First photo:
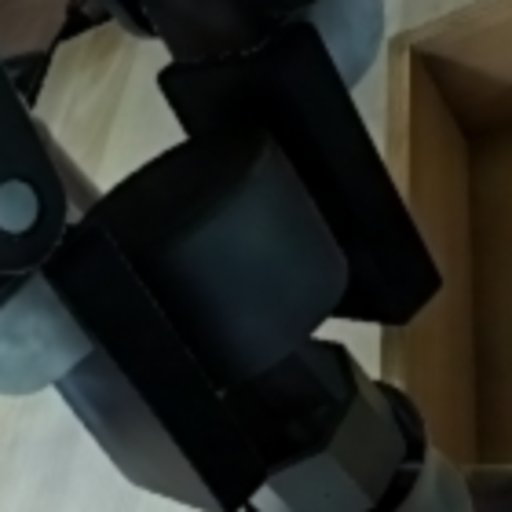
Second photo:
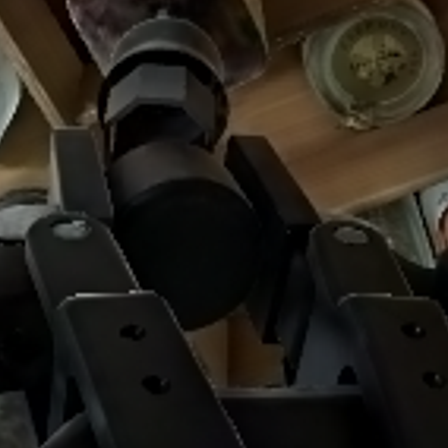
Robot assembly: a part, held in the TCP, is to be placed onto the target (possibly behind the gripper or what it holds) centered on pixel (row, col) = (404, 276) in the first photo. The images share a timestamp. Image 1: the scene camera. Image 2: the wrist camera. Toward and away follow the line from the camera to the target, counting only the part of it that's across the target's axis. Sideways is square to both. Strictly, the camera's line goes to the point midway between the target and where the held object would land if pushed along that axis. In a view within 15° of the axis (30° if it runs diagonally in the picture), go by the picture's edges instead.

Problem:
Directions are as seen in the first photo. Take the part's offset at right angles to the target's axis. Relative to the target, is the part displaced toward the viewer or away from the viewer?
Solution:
Toward the viewer

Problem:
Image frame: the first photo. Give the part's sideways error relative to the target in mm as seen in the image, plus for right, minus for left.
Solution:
+3.4 mm

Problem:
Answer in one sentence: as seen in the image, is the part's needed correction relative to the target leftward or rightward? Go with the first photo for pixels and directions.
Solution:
Its needed correction is leftward.

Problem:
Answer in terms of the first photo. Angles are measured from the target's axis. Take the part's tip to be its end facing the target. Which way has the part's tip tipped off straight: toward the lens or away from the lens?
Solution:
Toward the lens, by 15°.

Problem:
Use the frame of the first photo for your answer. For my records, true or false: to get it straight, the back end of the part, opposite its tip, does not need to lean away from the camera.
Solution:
True
